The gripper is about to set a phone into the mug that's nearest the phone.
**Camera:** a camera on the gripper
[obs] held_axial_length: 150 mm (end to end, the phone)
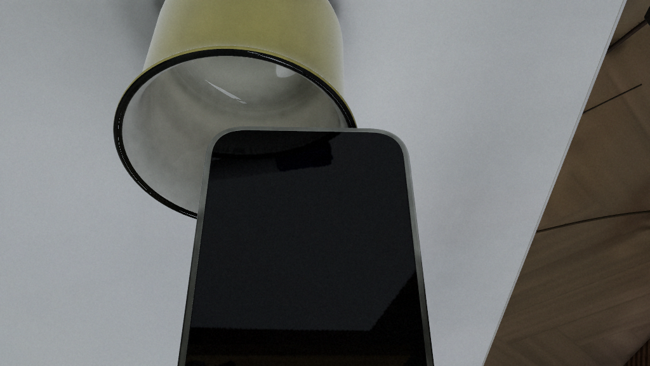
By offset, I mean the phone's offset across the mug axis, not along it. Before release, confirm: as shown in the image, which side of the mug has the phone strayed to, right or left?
Right
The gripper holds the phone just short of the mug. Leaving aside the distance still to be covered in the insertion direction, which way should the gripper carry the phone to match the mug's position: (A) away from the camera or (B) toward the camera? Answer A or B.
A
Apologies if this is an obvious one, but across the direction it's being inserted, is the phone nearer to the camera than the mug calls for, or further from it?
nearer
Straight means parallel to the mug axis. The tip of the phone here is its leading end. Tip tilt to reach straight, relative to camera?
8° away from the camera.
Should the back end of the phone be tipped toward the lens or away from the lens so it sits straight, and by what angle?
Toward the lens, 8°
